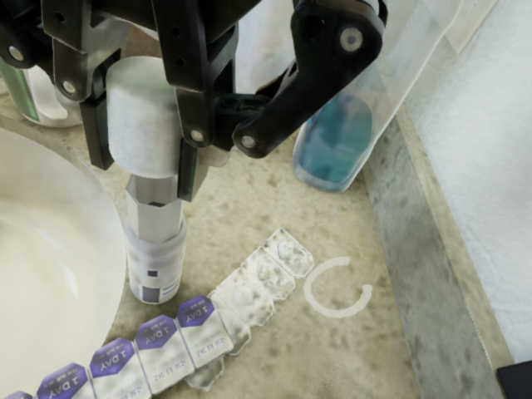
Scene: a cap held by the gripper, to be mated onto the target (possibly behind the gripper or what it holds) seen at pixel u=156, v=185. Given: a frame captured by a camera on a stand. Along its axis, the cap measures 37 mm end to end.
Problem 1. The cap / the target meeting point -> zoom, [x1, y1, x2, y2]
[60, 50, 280, 270]
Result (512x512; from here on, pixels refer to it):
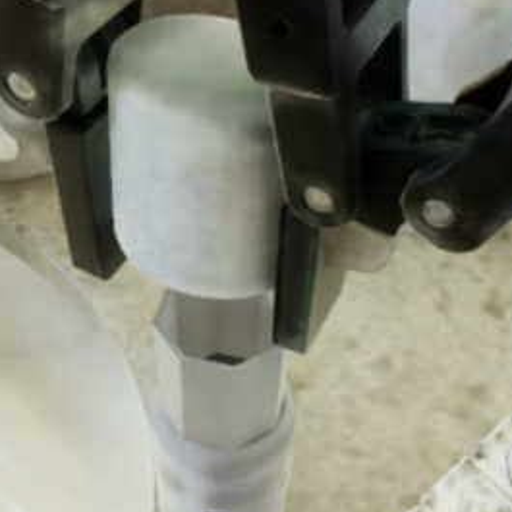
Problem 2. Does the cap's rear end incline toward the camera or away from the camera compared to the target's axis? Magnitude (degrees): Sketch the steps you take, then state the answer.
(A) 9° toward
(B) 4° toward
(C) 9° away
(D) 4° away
Leading end at (214, 238)
30 mm back along its center line: (223, 103)
If it were straight, that would be at (215, 110)
The difference has a component of 8.8 px away from the camera
At about 3.89 px/mm, that's 8.8 / 3.89 = 2.3 mm
Its rear end leans asin(2.3 / 30) = 4° that way, so its leading end points toward the camera
Answer: D
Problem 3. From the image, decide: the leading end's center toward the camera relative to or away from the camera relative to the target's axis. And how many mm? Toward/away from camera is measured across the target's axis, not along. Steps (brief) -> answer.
Leading end at (214, 238), target at (225, 316)
Gap along the axis ≈ 28.3 mm
Pushed straight on, it lands at (214, 329)
Its miss has a component of 13.3 px toward the camera
Scale that way ≈ 3.6 px/mm
Offset = 13.3 / 3.6 = 3.7 mm
Answer: toward, 3.7 mm
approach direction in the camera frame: [-0.24, 0.59, 0.77]
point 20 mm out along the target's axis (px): (226, 254)
